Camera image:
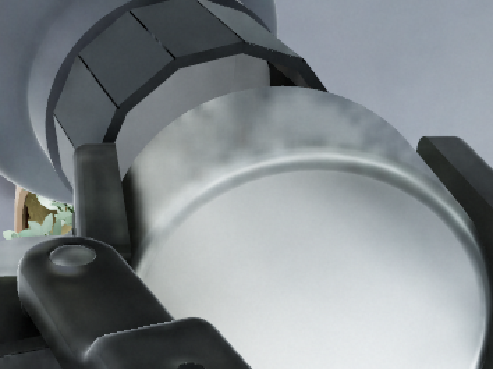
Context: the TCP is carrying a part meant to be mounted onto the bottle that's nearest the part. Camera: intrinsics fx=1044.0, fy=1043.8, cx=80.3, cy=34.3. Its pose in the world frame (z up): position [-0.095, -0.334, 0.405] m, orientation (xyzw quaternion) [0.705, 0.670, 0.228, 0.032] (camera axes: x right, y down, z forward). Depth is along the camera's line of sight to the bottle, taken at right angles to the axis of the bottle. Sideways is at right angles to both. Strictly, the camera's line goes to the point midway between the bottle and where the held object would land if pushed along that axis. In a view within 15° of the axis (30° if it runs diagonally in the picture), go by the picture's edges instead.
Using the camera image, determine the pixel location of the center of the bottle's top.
(221, 169)
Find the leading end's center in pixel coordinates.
(272, 242)
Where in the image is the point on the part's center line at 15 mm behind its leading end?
(291, 293)
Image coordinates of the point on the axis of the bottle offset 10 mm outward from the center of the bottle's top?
(247, 199)
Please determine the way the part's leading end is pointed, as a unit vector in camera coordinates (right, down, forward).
[0.00, -0.27, 0.96]
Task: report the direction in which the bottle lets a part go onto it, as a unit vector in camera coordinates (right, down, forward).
[-0.28, -0.35, 0.89]
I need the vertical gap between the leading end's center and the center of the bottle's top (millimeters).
14.6 mm
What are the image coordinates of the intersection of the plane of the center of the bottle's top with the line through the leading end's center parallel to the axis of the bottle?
(233, 195)
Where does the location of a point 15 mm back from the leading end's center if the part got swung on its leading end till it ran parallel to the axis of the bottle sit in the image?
(320, 300)
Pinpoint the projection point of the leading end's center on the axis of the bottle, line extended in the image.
(260, 215)
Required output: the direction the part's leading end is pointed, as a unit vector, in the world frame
[0.10, 0.28, -0.95]
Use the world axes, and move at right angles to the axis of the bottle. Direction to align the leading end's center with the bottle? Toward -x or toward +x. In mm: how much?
-x, 5.2 mm
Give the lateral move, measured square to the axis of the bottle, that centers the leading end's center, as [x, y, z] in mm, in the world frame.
[-5.2, -2.4, 0.0]
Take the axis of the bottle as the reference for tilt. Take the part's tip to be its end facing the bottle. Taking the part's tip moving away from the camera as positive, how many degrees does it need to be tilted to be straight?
-15°
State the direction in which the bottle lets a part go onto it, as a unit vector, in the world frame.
[0.00, 0.00, -1.00]
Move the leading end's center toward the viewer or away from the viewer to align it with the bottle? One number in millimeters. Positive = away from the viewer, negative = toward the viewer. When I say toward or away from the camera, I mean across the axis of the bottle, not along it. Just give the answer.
-5.5
